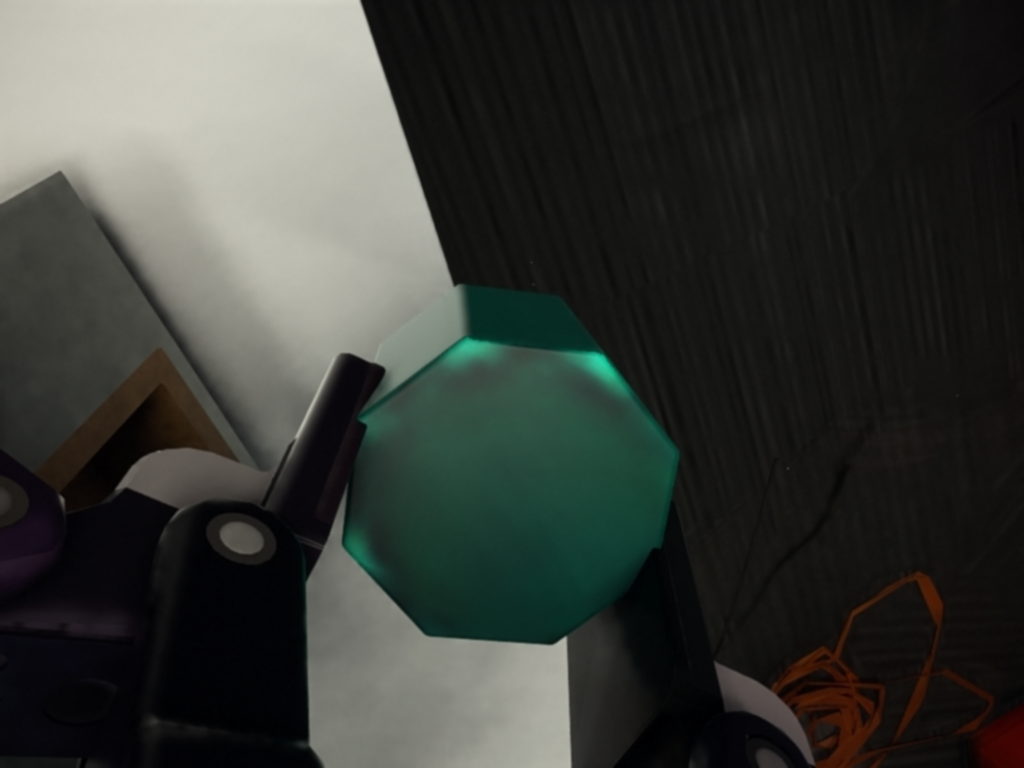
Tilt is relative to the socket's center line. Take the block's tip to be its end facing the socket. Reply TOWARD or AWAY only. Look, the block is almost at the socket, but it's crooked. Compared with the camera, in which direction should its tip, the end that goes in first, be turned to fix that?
AWAY
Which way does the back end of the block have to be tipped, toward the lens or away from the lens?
Toward the lens
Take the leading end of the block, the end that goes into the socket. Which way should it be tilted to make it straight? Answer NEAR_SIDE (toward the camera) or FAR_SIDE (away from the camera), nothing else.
FAR_SIDE
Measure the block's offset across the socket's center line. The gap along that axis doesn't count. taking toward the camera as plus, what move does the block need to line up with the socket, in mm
+0.8 mm
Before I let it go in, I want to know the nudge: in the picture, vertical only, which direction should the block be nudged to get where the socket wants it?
Up
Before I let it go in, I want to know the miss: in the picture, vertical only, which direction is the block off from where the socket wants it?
Down
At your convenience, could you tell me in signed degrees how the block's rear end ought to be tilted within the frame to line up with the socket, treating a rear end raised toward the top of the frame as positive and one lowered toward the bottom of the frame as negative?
-22°
